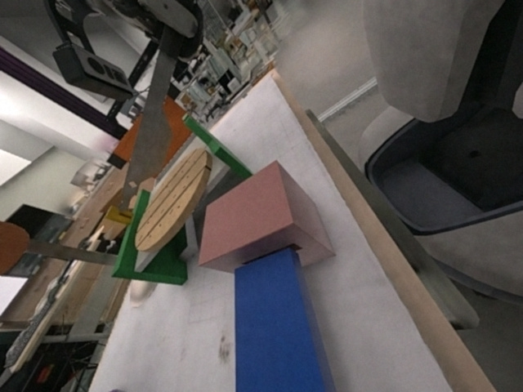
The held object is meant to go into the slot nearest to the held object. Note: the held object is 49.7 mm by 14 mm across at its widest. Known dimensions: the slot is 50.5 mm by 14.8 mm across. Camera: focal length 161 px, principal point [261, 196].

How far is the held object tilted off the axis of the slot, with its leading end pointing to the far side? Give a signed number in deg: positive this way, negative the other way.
1
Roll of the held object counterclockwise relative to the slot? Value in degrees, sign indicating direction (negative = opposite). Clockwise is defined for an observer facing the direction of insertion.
-3
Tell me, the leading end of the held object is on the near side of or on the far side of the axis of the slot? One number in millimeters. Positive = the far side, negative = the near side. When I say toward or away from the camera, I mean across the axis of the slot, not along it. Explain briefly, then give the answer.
Leading end at [265, 261], slot at [270, 256]
Gap along the axis ≈ 4.3 mm
Pushed straight in, it lands at [264, 255]
Its miss has a component of 1.8 px to the near side
Scale that way ≈ 0.47 px/mm
Offset = 1.8 / 0.47 = 3.8 mm
Final answer: -3.8
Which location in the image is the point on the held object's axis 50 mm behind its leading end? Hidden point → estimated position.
[277, 352]
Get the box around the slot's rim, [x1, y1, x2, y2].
[240, 242, 303, 267]
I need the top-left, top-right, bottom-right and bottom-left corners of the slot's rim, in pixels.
[240, 263], [293, 242], [303, 248], [252, 267]
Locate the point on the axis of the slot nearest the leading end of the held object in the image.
[271, 262]
